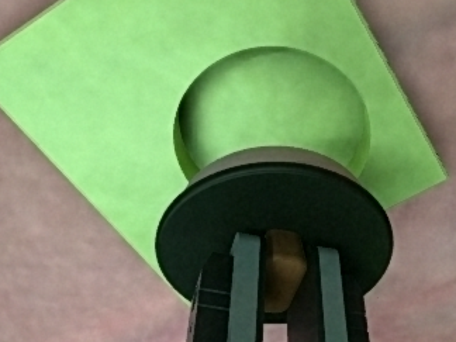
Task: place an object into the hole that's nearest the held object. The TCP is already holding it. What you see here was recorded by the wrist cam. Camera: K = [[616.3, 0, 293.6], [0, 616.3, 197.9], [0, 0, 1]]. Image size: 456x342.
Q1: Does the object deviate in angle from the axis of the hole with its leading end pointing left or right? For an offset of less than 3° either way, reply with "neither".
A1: neither
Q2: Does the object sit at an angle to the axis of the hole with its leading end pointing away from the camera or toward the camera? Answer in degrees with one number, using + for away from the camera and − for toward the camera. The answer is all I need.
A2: -11.5
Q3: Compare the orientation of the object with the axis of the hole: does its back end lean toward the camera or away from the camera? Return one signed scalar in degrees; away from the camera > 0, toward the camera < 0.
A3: 11.5
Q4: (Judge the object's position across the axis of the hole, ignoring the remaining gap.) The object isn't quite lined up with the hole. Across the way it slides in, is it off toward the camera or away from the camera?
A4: away
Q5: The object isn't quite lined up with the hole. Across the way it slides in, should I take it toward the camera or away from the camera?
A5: toward
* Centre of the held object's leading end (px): (274, 217)
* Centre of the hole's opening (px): (272, 142)
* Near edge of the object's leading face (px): (272, 143)
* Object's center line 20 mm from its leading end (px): (275, 276)
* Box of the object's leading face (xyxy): [178, 144, 369, 277]
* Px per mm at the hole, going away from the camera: 2.8
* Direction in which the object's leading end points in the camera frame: [-0.03, -0.70, 0.72]
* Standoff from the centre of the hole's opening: 35.1 mm
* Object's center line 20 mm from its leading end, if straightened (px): (275, 264)
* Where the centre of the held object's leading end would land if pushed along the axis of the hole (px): (273, 155)
